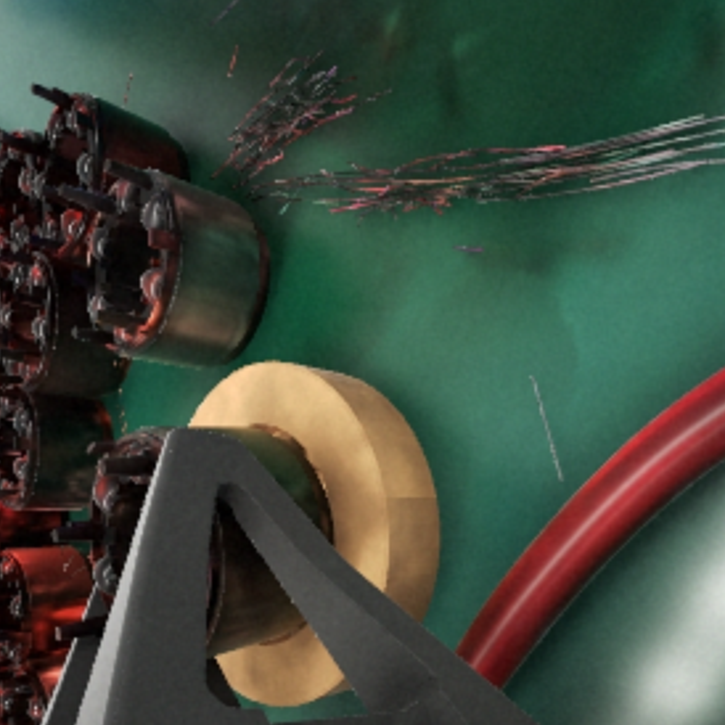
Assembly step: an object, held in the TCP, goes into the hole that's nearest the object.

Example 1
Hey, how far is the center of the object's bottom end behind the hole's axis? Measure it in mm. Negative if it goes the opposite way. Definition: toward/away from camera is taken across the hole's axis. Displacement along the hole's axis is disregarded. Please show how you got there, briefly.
Leading end at (264, 532), hole at (254, 534)
Gap along the axis ≈ 2.8 mm
Pushed straight in, it lands at (273, 531)
Its miss has a component of 19.5 px toward the viewer
Scale that way ≈ 2.62 px/mm
Offset = 19.5 / 2.62 = 7.4 mm
Final answer: -7.4

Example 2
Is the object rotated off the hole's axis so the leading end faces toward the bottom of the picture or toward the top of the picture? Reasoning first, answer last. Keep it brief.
Leading end at (264, 532)
30 mm back along its center line: (151, 547)
If it were straight, that would be at (151, 537)
The difference has a component of 10.1 px toward the bottom of the picture
At about 4.89 px/mm, that's 10.1 / 4.89 = 2.1 mm
Its back end leans asin(2.1 / 30) = 4° that way, so its leading end points toward the top of the picture
Final answer: Up

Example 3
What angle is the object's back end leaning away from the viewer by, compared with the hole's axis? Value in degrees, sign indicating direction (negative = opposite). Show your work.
If it were straight, the object would be seen about 50° from end-on
It's seen about 51° from end-on
Its back end leans 51 - 50 = 1° away from the viewer, so its leading end points toward the viewer
Final answer: 1
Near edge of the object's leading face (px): (334, 528)
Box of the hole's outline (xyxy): [193, 423, 332, 645]
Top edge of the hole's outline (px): (249, 424)
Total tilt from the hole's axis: 4 deg
